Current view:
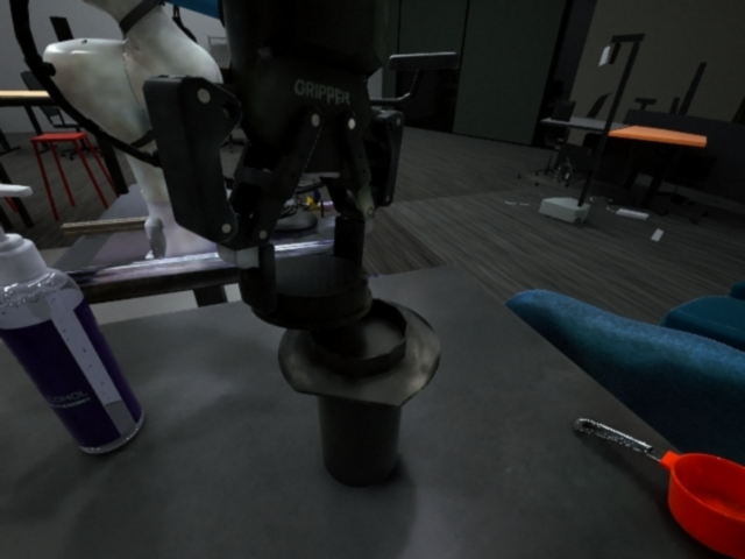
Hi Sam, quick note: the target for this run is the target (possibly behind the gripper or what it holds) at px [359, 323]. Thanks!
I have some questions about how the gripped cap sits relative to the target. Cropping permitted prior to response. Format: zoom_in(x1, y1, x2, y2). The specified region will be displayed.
zoom_in(180, 130, 480, 430)
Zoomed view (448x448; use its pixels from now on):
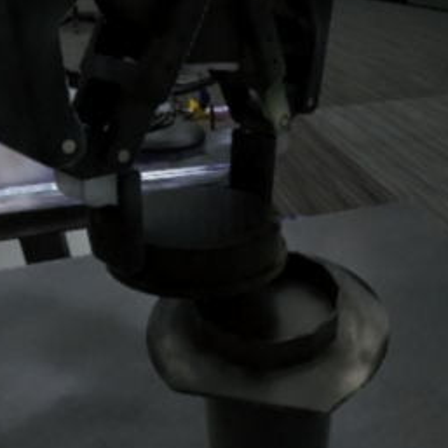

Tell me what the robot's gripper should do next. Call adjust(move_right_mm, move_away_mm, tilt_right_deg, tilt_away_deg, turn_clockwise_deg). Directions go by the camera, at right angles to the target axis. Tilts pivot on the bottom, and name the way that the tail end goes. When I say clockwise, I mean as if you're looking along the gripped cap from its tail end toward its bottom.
adjust(28.7, -9.7, -4, -7, 0)
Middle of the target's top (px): (268, 289)
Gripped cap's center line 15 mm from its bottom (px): (198, 220)
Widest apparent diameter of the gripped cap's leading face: 182 px
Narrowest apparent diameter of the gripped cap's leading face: 82 px
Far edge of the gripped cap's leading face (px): (200, 218)
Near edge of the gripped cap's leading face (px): (194, 301)
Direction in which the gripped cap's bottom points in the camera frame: [-0.07, 0.92, 0.39]
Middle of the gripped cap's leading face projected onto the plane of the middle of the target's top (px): (200, 279)
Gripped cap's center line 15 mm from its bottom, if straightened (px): (195, 222)
